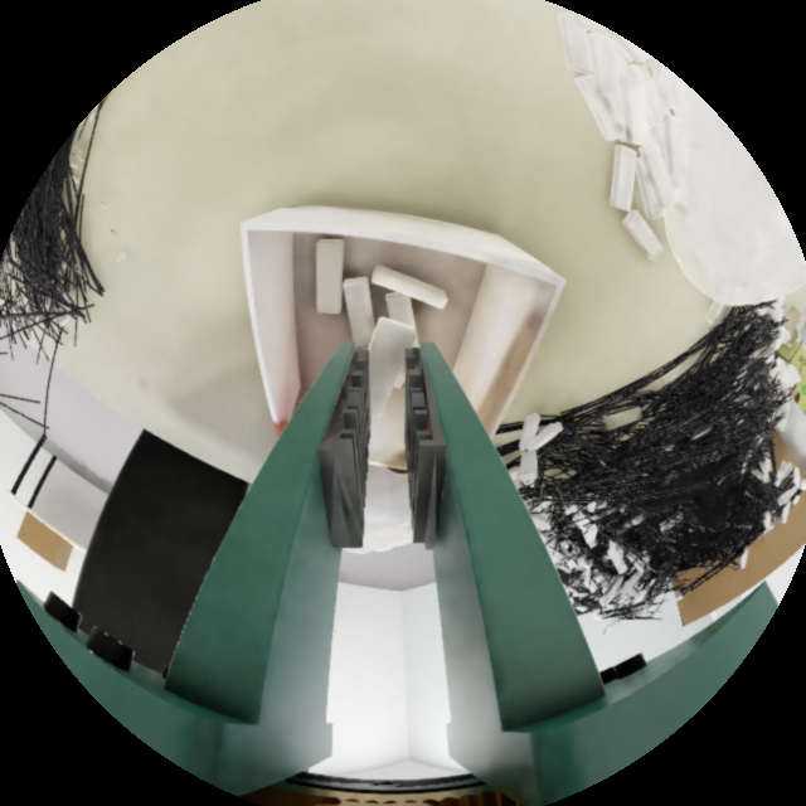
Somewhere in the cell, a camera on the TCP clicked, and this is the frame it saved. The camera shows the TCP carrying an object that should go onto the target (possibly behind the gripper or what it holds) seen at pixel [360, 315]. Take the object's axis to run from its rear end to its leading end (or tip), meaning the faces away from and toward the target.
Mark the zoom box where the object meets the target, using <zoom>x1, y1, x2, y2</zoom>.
<zoom>310, 220, 520, 430</zoom>
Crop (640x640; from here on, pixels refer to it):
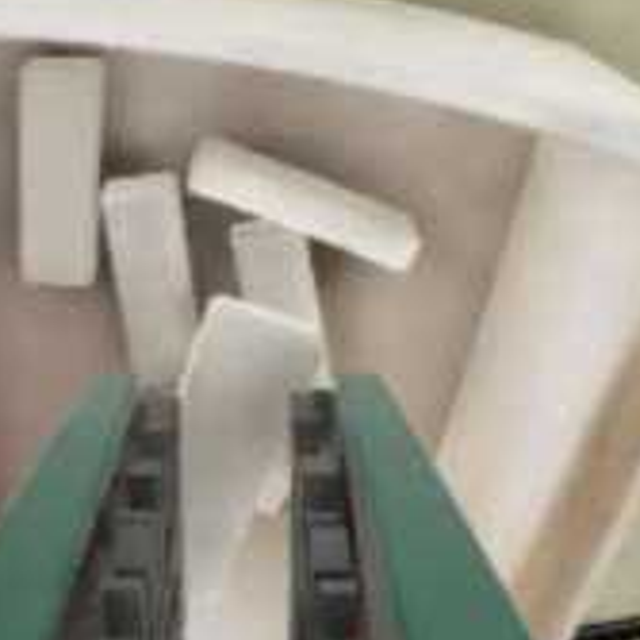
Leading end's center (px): [212, 447]
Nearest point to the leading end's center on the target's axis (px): [119, 490]
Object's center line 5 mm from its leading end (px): [211, 477]

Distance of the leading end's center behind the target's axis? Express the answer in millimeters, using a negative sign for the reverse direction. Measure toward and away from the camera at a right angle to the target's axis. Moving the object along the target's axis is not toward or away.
-6.4

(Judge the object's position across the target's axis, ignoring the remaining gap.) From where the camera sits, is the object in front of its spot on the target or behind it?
in front

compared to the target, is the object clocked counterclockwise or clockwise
clockwise

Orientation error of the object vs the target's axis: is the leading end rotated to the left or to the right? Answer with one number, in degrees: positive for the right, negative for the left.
0

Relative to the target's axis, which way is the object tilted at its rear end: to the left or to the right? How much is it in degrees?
0°
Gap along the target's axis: 46.3 mm

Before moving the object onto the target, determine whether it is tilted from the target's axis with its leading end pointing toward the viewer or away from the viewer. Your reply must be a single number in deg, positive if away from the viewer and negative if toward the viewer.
+2
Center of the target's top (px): [153, 291]
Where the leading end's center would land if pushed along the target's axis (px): [219, 257]

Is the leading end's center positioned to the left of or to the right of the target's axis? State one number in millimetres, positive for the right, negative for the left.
+8.9

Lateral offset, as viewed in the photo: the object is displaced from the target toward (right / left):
Right
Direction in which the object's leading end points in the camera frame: [-0.04, -0.65, 0.76]
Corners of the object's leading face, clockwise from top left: [214, 289], [322, 324], [212, 576], [120, 553]
